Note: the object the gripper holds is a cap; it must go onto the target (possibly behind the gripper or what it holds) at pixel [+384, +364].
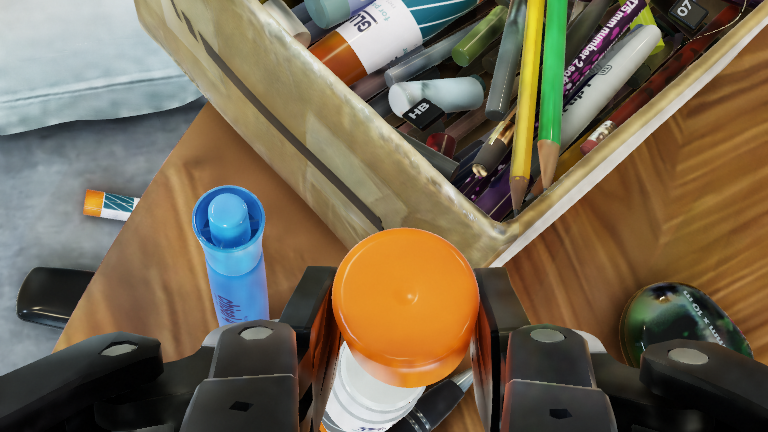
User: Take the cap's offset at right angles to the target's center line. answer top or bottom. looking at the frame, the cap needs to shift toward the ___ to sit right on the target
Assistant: bottom

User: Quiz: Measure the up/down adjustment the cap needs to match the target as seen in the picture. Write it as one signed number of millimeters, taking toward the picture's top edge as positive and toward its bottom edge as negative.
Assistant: -2 mm

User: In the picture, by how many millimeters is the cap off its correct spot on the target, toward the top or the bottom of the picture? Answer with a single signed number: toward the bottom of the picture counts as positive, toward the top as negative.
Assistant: -2 mm

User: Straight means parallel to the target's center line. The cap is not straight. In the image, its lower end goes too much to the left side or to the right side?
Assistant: right

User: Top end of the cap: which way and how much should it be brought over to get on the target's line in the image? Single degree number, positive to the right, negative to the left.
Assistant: 10.0°

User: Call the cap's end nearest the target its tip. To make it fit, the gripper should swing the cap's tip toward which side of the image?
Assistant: Left
